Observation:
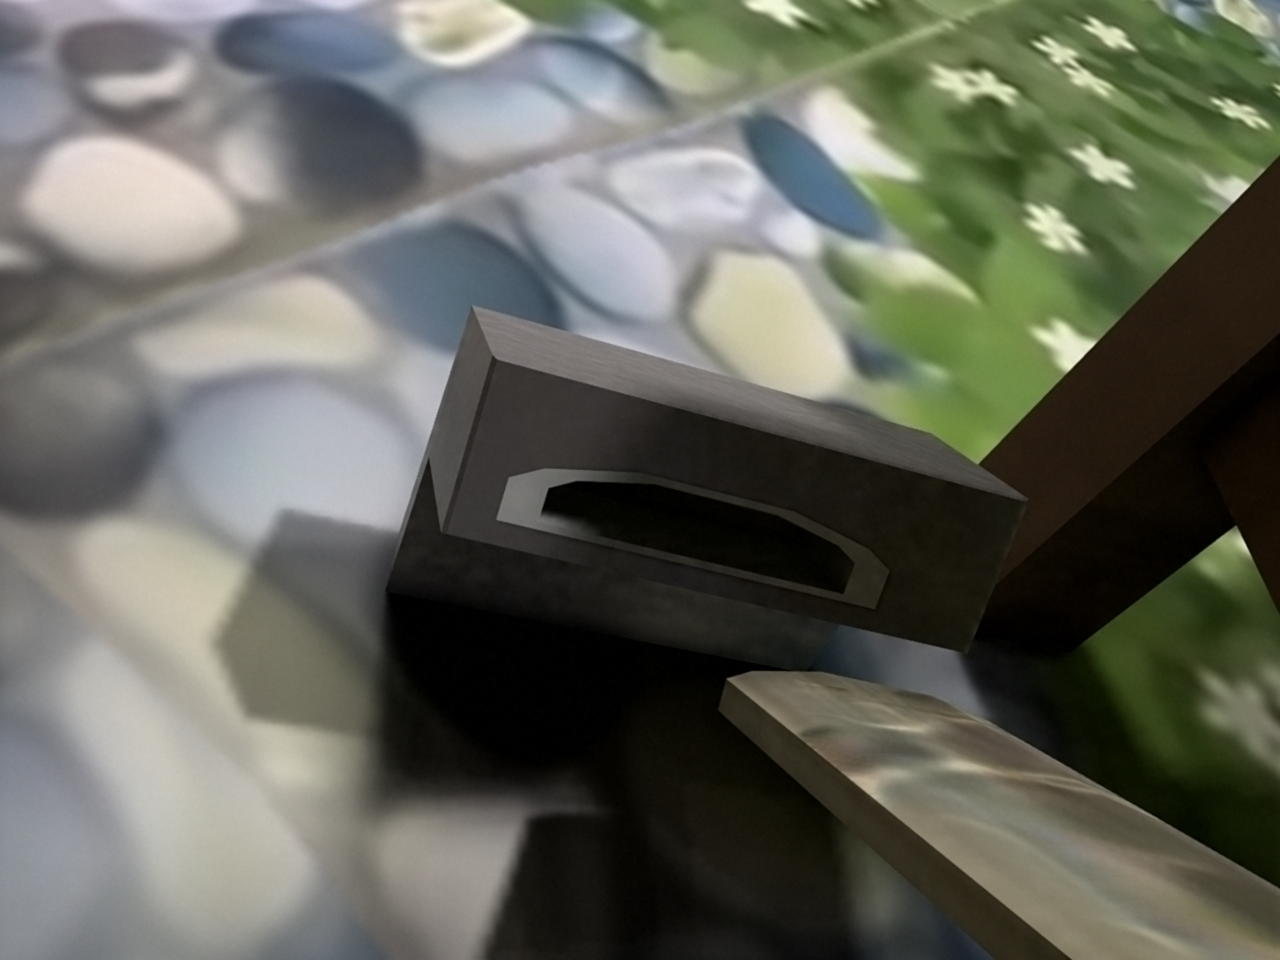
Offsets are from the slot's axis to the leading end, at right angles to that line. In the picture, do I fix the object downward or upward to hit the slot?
Fix it upward in the picture.

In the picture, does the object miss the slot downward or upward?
It misses downward in the picture.

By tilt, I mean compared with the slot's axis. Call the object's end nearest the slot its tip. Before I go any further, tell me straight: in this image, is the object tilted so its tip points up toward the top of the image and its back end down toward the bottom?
No

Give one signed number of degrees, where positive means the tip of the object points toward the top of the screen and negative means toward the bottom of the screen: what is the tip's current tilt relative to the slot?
-11

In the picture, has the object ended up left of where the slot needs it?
No

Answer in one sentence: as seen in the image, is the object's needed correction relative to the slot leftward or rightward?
Its needed correction is leftward.

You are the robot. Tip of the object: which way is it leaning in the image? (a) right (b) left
b

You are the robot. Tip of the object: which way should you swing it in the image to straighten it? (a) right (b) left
a
